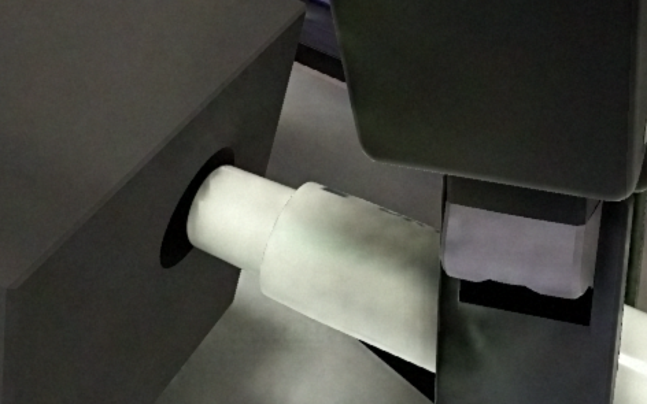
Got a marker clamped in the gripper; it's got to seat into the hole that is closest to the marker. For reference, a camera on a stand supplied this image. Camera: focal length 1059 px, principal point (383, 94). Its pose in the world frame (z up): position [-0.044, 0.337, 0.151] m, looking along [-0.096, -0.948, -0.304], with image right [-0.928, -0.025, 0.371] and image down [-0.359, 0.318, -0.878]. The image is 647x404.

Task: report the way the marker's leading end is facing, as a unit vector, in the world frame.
[0.93, -0.34, -0.13]
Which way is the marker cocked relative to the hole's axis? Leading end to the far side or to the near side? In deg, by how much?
Far side, 7 degrees
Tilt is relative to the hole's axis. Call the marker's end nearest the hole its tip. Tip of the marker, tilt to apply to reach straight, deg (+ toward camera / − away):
7°
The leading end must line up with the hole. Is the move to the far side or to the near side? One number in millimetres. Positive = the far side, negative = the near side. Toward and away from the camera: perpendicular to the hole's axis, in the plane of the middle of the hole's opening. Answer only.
1
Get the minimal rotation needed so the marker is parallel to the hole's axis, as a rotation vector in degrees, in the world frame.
[-2, -7, 4]
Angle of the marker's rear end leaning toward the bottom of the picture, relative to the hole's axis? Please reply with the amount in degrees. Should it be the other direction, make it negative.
-5
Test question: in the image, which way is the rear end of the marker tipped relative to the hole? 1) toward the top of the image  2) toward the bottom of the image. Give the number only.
1
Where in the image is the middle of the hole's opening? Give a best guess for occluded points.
(198, 207)
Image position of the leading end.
(207, 203)
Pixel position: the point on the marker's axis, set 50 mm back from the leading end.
(518, 333)
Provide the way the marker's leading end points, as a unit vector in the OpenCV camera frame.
[-0.90, -0.33, 0.28]
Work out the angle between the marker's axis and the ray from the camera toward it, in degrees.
67 degrees
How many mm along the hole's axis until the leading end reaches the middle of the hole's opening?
1 mm
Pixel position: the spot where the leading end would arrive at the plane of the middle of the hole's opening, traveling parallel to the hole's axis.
(200, 199)
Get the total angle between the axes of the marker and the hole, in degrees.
8 degrees
